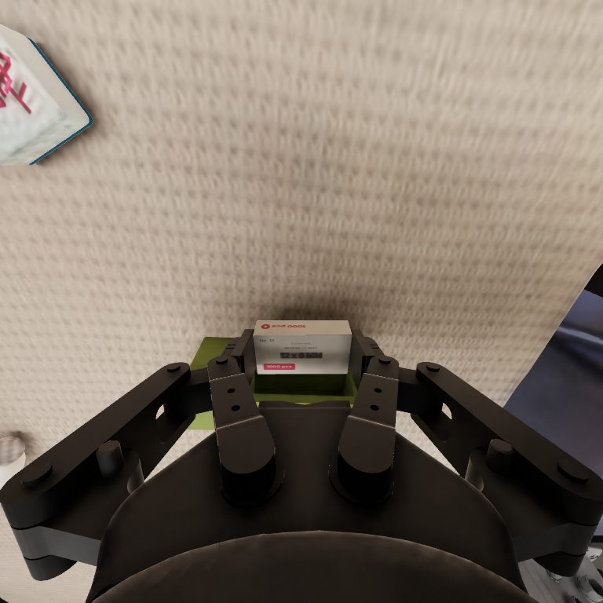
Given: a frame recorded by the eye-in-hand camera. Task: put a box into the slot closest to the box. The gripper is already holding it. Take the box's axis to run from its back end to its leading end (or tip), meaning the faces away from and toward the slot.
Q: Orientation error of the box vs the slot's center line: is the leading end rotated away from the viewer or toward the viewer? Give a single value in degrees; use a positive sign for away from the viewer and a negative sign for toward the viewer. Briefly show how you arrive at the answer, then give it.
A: Leading end at (302, 365)
20 mm back along its center line: (302, 340)
If it were straight, that would be at (304, 340)
The difference has a component of 0.3 px toward the viewer
At about 1.02 px/mm, that's 0.3 / 1.02 = 0.3 mm
Its back end leans asin(0.3 / 20) = 1° that way, so its leading end points away from the viewer
Answer: 1
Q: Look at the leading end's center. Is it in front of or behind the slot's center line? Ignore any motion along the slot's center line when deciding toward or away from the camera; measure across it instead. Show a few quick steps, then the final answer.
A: Leading end at (302, 365), slot at (302, 381)
Gap along the axis ≈ 3.2 mm
Pushed straight in, it lands at (301, 369)
Its miss has a component of 11.9 px away from the viewer
Scale that way ≈ 1.17 px/mm
Offset = 11.9 / 1.17 = 10.2 mm
Answer: behind
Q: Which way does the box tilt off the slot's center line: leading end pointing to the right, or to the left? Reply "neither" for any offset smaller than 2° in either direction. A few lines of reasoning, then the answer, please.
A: Leading end at (302, 365)
20 mm back along its center line: (302, 340)
If it were straight, that would be at (304, 340)
The difference has a component of 2.4 px to the left
At about 1.67 px/mm, that's 2.4 / 1.67 = 1.4 mm
Its back end leans asin(1.4 / 20) = 4° that way, so its leading end points to the right
Answer: right
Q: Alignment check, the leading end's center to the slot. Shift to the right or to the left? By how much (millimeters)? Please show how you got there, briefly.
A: Leading end at (302, 365), slot at (302, 381)
Gap along the axis ≈ 3.2 mm
Pushed straight in, it lands at (301, 369)
Its miss has a component of 1.3 px to the left
Scale that way ≈ 1.6 px/mm
Offset = 1.3 / 1.6 = 0.8 mm
Answer: right, 0.8 mm
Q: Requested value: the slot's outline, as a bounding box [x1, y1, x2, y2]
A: [249, 368, 354, 396]
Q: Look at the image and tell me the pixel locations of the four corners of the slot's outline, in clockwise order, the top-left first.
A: (254, 368), (347, 371), (354, 396), (249, 393)
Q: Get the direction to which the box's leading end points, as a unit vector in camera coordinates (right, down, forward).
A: [0.00, 0.87, 0.49]
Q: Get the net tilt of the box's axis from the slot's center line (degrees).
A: 4°
